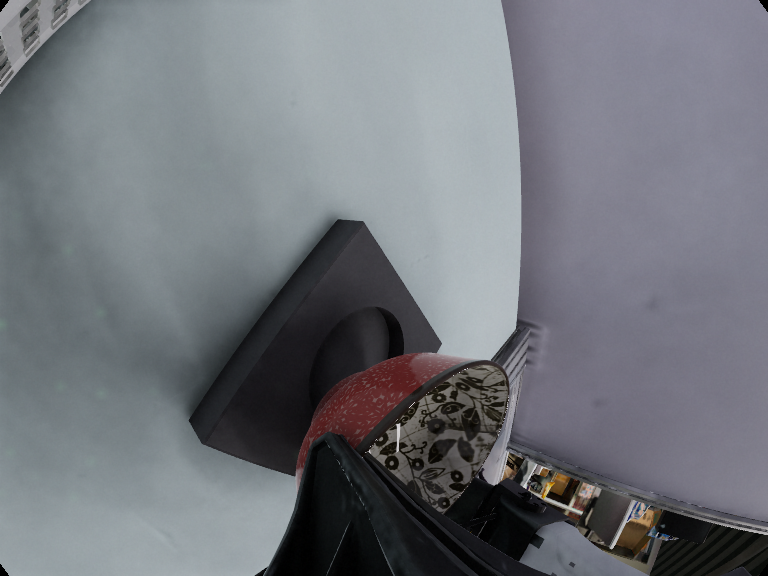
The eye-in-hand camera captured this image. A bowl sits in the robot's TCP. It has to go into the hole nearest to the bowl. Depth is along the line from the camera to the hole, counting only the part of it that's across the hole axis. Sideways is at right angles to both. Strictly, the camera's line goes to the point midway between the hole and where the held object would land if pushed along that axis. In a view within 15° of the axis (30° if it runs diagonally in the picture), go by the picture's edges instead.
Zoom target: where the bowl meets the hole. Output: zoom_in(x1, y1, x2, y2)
zoom_in(190, 210, 510, 530)
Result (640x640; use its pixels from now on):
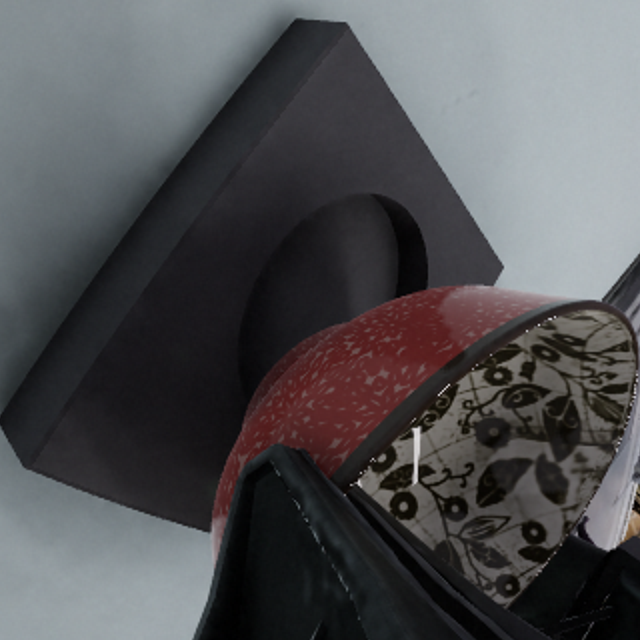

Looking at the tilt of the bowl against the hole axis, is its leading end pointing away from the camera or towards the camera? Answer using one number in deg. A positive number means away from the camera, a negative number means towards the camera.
2

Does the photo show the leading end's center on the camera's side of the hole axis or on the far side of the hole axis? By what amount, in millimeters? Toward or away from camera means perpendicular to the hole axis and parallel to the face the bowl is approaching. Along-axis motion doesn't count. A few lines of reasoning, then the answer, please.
Leading end at (326, 406), hole at (344, 318)
Gap along the axis ≈ 10.6 mm
Pushed straight in, it lands at (300, 389)
Its miss has a component of 1.3 px towards the camera
Scale that way ≈ 2.26 px/mm
Offset = 1.3 / 2.26 = 0.6 mm
Final answer: Camera's side, 0.6 mm

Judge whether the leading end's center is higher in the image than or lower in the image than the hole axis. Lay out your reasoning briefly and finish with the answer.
Leading end at (326, 406), hole at (344, 318)
Gap along the axis ≈ 10.6 mm
Pushed straight in, it lands at (300, 389)
Its miss has a component of 83.0 px down in the image
Scale that way ≈ 3.52 px/mm
Offset = 83.0 / 3.52 = 23.6 mm
Final answer: Lower

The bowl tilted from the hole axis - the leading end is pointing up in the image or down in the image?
Up

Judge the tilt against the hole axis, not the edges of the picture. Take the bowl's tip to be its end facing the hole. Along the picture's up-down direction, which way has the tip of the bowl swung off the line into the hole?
Upward

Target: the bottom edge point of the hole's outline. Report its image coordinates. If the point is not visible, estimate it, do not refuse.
(278, 429)

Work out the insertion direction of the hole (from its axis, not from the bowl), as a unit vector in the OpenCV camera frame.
[-0.73, -0.20, 0.65]

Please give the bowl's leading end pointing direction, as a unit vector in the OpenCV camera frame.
[-0.64, -0.28, 0.71]

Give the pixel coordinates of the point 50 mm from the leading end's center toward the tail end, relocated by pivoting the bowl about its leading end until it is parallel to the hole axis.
(476, 496)
